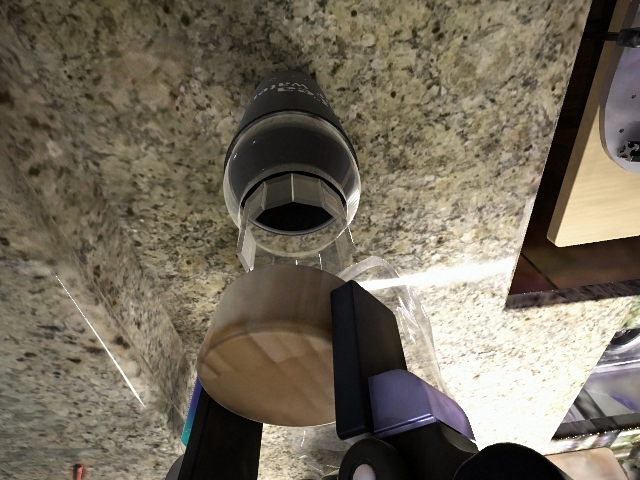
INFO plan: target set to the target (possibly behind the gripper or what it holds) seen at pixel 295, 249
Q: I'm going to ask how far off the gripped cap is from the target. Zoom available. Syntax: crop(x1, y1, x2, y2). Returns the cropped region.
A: crop(130, 140, 410, 420)
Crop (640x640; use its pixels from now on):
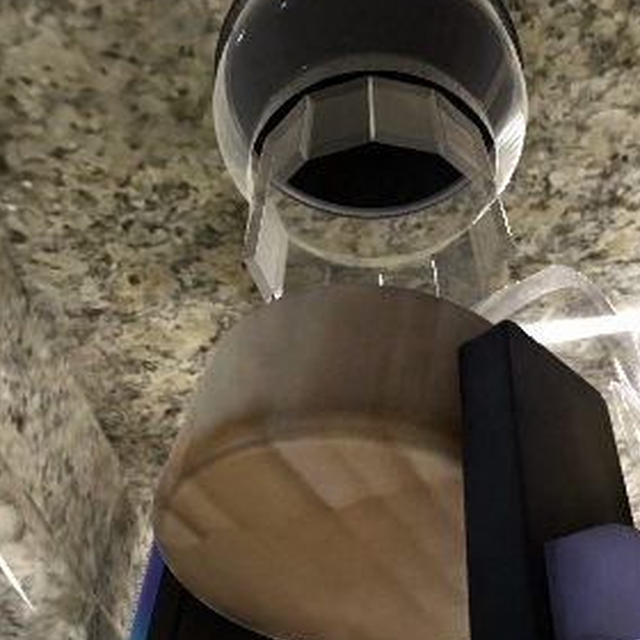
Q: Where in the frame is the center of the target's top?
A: [379, 251]
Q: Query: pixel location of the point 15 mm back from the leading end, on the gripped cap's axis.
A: [362, 503]
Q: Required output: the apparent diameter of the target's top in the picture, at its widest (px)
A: 267
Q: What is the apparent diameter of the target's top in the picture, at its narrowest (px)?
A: 216
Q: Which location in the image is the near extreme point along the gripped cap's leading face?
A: [369, 280]
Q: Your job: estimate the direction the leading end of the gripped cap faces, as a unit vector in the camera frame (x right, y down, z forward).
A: [0.06, -0.58, 0.81]
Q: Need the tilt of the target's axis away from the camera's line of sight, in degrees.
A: 35
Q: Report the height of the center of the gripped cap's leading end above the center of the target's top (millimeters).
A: 23.1
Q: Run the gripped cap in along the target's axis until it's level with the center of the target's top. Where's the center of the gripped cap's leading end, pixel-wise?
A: [373, 309]
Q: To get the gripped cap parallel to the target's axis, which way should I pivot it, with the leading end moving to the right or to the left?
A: Left
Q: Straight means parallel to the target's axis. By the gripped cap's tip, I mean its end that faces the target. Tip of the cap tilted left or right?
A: Right
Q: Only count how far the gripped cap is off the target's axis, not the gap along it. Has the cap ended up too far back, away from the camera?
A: Yes
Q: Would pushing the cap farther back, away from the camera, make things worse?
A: Yes
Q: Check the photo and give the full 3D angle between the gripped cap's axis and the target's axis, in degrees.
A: 9
